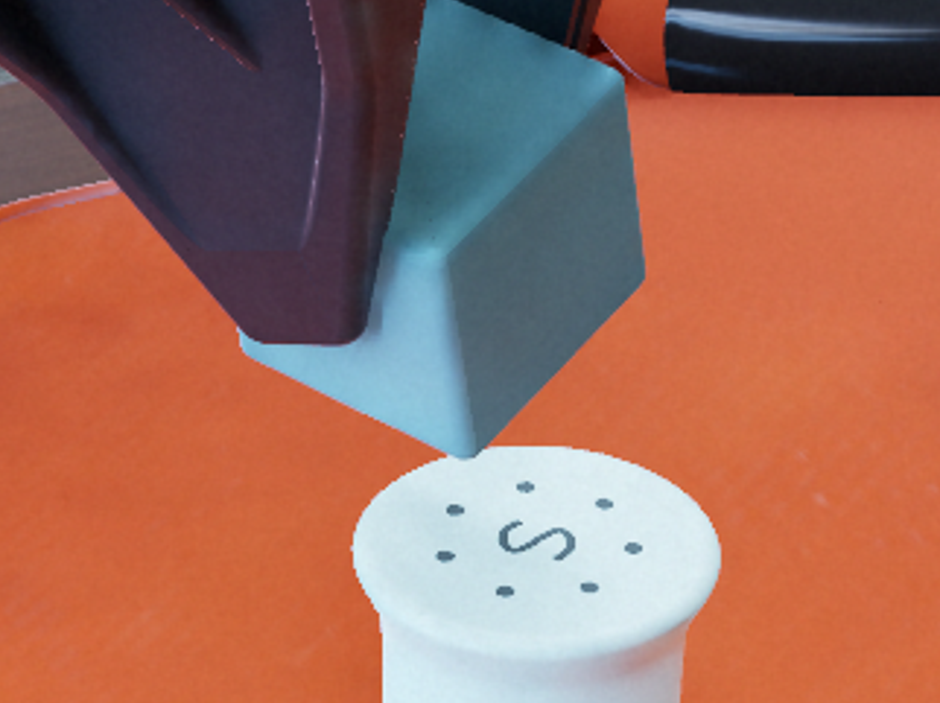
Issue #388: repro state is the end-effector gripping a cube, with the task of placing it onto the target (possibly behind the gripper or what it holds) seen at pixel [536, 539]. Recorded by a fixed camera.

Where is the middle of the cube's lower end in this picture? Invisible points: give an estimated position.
[445, 319]
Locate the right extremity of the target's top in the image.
[722, 545]
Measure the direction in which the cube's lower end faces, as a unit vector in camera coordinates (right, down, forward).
[0.12, 0.65, 0.75]
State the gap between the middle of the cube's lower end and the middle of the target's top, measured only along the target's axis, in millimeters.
17.7
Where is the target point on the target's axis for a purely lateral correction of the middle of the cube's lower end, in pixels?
[543, 351]
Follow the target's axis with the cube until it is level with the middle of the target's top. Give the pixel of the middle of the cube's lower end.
[441, 507]
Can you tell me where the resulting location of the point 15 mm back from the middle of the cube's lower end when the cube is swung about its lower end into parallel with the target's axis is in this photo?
[449, 153]
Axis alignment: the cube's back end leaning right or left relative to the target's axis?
Left
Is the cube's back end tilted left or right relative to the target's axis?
Left
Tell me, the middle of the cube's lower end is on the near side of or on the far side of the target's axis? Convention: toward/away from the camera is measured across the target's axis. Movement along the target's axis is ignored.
Far side
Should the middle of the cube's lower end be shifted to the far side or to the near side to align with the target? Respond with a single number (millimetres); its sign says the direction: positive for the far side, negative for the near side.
-4.3
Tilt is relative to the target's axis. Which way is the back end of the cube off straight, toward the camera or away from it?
Toward the camera, by 14°.
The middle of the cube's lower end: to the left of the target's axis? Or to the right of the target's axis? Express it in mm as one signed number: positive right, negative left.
-7.7
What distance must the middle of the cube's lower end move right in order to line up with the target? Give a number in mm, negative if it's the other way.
7.7
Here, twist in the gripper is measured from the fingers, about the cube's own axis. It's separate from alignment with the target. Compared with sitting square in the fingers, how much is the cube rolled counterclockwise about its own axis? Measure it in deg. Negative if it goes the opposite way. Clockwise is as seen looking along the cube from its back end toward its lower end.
-2
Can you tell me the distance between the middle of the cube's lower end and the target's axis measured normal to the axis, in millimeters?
8.8
